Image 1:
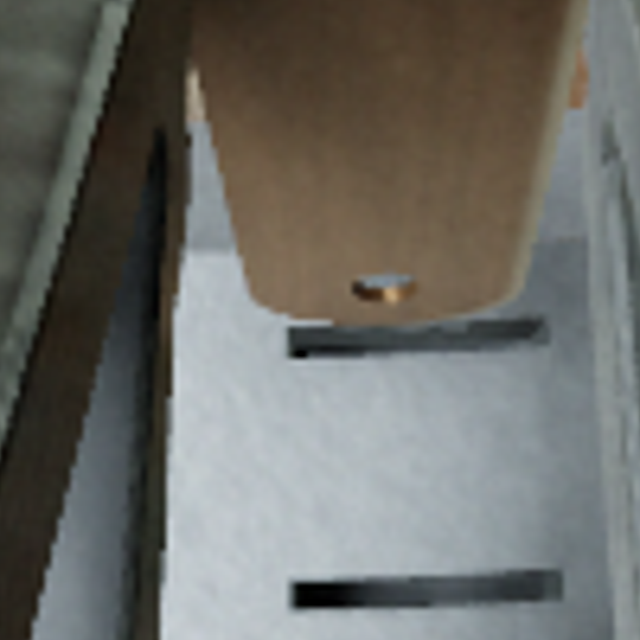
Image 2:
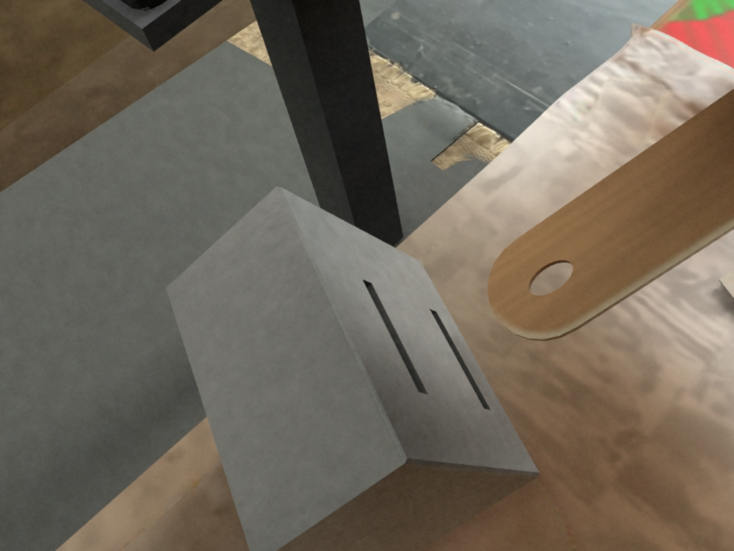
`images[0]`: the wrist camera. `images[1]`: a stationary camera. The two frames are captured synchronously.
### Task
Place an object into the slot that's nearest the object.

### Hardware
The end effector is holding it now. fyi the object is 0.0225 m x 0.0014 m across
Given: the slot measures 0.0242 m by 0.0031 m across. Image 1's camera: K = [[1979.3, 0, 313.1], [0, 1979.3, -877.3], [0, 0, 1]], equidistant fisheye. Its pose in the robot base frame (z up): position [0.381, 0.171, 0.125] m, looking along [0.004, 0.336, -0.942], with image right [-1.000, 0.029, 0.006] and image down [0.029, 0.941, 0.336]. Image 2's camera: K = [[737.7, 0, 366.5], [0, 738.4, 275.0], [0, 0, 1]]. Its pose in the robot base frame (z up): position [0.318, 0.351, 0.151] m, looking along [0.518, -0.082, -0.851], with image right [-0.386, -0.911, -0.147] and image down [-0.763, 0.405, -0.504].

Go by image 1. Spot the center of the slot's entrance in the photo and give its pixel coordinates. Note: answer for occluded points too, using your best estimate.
(417, 338)
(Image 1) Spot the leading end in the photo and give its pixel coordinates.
(386, 318)
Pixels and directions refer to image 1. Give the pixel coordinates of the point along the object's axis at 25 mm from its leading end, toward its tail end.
(386, 241)
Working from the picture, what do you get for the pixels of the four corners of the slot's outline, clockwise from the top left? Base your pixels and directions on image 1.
(284, 326), (547, 316), (549, 346), (285, 357)
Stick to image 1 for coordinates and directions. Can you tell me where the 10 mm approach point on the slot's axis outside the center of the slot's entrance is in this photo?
(419, 325)
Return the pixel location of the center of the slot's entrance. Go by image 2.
(459, 357)
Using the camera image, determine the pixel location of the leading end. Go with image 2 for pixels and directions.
(495, 316)
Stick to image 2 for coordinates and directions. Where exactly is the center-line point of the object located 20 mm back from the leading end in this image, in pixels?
(582, 258)
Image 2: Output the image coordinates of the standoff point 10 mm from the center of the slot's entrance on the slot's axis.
(498, 329)
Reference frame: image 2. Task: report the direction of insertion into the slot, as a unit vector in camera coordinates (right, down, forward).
[-0.73, 0.59, 0.33]
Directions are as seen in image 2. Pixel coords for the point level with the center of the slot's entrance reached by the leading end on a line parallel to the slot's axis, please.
(454, 346)
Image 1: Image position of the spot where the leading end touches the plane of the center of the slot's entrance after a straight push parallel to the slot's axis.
(385, 332)
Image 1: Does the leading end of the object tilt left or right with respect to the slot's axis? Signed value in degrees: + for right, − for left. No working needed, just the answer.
1
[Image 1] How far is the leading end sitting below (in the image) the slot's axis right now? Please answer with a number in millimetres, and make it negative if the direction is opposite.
-0.7
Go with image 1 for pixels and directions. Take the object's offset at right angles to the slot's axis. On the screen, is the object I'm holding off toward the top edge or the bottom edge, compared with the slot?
top
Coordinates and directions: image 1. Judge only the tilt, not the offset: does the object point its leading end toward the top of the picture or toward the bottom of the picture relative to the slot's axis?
down
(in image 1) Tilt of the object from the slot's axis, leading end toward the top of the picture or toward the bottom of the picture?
down
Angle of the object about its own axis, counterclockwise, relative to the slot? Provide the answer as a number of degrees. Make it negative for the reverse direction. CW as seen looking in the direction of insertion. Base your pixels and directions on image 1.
-1
